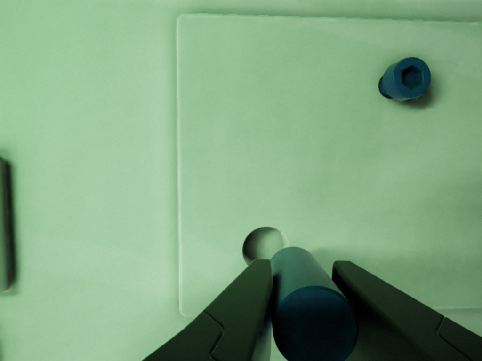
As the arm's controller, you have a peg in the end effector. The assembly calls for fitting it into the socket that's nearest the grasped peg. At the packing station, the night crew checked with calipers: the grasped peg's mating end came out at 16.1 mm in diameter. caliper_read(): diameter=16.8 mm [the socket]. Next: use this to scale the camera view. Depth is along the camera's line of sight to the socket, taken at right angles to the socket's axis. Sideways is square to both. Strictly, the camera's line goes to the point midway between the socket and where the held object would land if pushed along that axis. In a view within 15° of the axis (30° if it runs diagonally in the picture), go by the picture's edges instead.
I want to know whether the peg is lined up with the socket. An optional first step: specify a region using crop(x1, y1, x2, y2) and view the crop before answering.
crop(160, 151, 370, 361)
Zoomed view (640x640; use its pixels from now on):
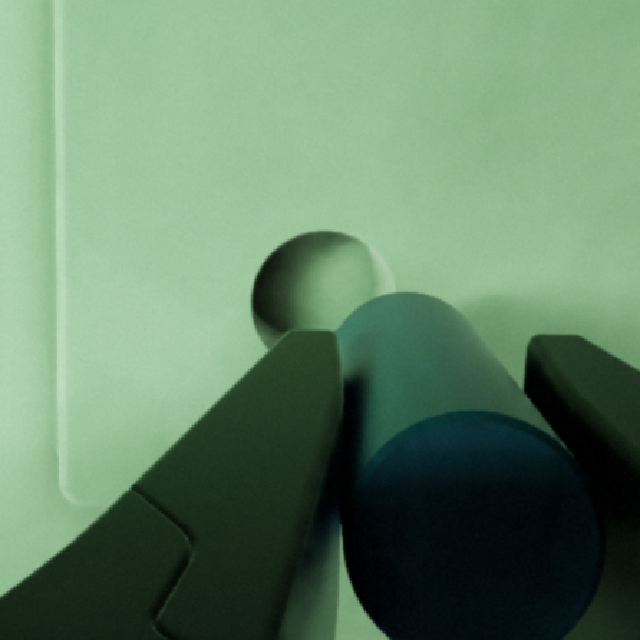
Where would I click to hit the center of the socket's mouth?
[323, 301]
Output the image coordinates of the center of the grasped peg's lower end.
[406, 370]
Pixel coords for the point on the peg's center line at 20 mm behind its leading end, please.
[426, 423]
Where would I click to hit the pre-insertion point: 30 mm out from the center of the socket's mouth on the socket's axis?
[369, 386]
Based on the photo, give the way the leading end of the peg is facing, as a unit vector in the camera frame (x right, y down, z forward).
[0.04, 0.00, 1.00]
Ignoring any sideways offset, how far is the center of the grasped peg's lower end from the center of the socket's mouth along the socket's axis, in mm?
22.4 mm
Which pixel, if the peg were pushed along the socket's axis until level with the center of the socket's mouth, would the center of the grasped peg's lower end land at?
[366, 310]
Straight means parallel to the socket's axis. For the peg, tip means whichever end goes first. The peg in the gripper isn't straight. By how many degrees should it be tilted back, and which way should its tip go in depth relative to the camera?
8.5°, tip toward the camera
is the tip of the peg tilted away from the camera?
yes
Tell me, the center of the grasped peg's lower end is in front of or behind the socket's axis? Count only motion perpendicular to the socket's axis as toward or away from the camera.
behind
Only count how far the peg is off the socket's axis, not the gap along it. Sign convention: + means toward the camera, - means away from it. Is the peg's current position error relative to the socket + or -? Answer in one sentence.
The error is -.
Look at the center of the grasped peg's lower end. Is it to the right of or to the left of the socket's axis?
right
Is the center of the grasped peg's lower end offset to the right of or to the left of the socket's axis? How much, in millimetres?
right, 3.8 mm
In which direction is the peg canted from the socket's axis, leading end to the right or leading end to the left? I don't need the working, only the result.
right
